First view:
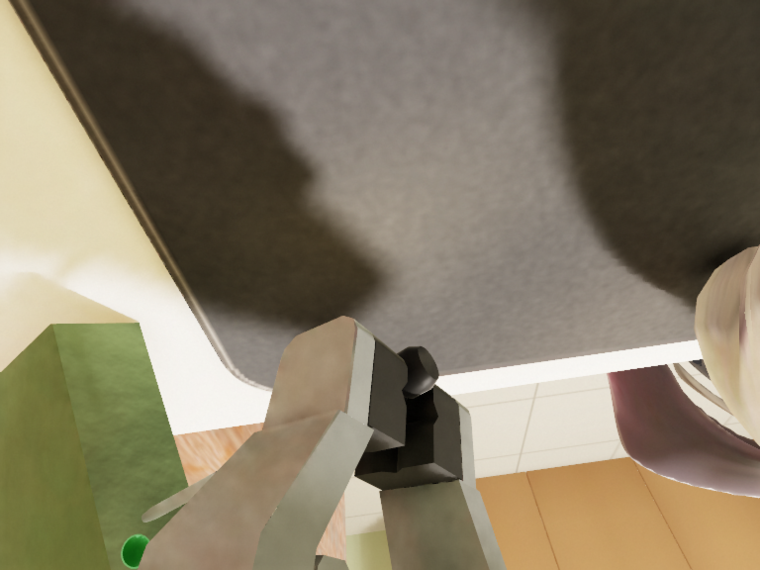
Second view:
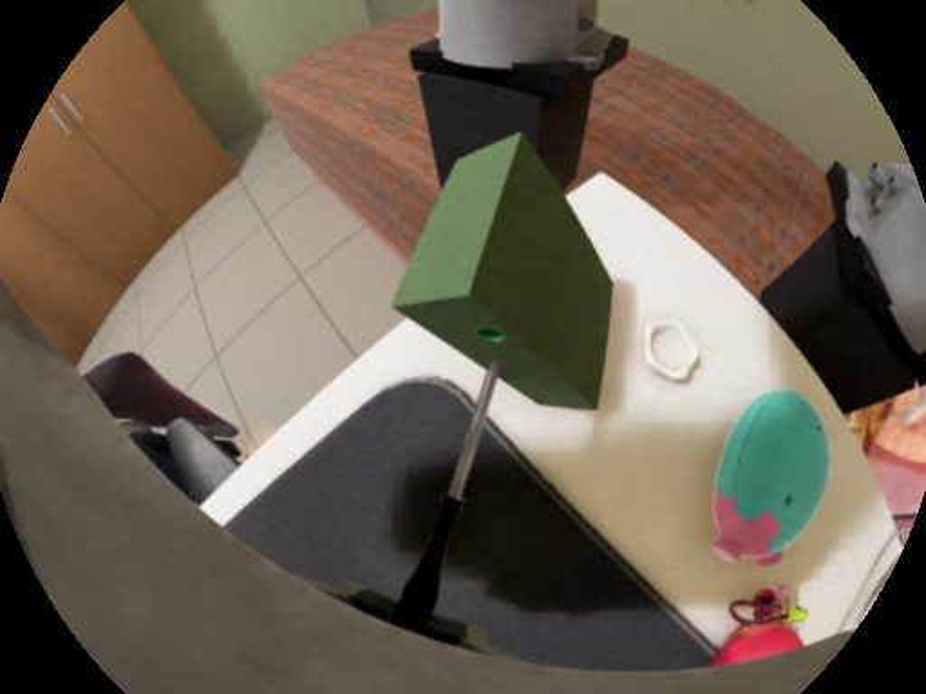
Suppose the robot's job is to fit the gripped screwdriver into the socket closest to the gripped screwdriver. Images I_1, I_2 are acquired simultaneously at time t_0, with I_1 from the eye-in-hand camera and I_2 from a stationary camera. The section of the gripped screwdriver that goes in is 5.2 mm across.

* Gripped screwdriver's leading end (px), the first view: [142, 519]
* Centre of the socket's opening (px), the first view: [136, 551]
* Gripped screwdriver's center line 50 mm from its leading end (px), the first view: [282, 442]
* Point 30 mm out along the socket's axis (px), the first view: [212, 513]
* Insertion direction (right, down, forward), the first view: [-0.77, 0.51, 0.37]
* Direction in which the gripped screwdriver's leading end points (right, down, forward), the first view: [-0.79, 0.51, 0.34]
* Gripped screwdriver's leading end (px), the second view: [496, 357]
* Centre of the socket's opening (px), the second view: [490, 334]
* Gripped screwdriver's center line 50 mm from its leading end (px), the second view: [436, 548]
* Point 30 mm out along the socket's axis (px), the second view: [455, 457]
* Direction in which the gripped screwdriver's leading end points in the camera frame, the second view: [0.30, -0.91, 0.29]
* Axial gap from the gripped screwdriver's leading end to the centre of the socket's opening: 3.3 mm
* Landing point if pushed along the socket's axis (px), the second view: [500, 346]
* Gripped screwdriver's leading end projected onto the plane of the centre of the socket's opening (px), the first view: [134, 523]

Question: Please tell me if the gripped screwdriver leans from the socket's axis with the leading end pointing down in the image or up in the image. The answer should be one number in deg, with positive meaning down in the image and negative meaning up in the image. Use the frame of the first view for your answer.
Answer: 0

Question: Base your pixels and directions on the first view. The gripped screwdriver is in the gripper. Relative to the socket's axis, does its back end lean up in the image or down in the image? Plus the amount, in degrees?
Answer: 0 degrees

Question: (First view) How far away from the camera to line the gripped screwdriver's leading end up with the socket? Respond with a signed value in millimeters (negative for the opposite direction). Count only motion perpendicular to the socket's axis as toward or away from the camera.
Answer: -1.5

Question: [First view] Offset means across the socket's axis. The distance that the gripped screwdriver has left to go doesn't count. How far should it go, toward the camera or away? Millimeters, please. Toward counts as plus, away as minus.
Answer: +1.5 mm

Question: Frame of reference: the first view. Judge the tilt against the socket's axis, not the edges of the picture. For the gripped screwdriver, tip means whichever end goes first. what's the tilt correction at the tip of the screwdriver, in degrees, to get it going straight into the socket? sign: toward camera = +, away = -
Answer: -2°

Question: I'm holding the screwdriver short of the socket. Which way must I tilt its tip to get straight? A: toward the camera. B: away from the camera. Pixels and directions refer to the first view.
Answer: B

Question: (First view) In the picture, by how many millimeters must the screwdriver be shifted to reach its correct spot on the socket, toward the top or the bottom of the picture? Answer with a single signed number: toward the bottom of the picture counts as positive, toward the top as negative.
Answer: +6.2 mm

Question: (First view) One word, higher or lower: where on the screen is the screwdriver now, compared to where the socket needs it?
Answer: higher

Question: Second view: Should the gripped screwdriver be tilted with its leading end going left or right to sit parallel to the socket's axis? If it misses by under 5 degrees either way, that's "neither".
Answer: neither
